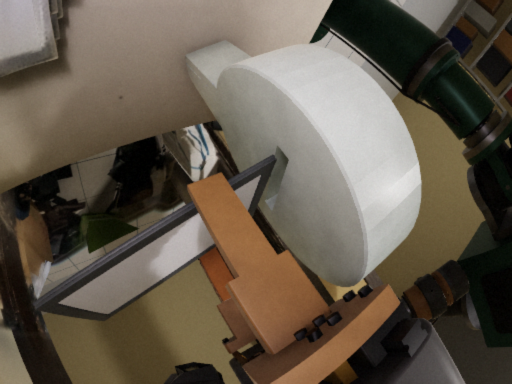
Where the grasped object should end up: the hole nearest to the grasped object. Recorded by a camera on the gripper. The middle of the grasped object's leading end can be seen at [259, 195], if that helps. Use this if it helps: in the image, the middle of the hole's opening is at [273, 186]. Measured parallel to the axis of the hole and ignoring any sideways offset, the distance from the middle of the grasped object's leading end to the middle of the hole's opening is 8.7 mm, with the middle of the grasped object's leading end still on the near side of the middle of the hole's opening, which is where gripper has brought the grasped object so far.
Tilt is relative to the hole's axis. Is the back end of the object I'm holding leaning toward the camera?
Yes.
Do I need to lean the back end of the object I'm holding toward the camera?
No.
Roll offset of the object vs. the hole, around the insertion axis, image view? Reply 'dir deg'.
ccw 3
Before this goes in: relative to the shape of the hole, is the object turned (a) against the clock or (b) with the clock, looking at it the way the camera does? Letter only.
a
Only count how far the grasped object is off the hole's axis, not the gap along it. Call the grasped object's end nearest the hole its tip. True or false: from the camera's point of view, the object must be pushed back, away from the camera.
False
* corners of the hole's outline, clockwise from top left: [277, 144], [288, 159], [271, 211], [265, 201]
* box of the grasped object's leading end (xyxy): [247, 154, 277, 222]
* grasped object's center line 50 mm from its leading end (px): [182, 246]
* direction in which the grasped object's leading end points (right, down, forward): [0.74, -0.48, 0.48]
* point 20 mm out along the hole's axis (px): [242, 204]
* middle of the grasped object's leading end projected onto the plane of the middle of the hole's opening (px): [272, 187]
